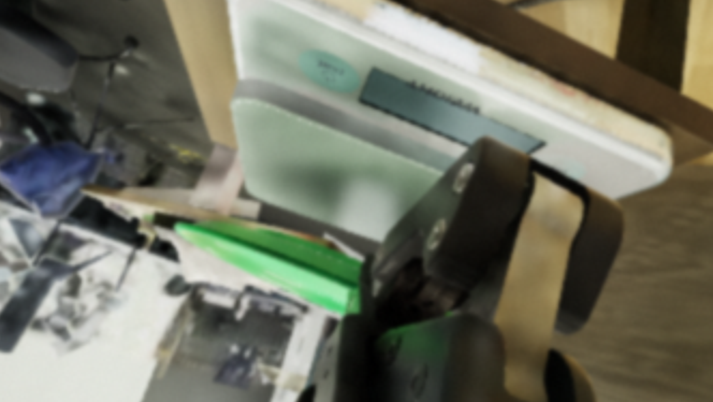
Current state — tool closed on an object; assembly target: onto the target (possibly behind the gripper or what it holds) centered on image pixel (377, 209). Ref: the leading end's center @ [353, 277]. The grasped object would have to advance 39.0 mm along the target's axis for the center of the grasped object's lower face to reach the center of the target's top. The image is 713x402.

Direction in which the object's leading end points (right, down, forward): [0.37, -0.88, 0.31]
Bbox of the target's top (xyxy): [224, 88, 583, 266]
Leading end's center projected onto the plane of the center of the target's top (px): [374, 212]
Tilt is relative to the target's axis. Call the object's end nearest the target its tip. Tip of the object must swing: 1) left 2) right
1
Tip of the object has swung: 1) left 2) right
2
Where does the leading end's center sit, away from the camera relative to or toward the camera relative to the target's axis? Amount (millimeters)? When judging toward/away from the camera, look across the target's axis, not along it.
Hard to tell from this view: somewhere between 4.0 mm toward and 14.0 mm away. A closer look or another angle would help.
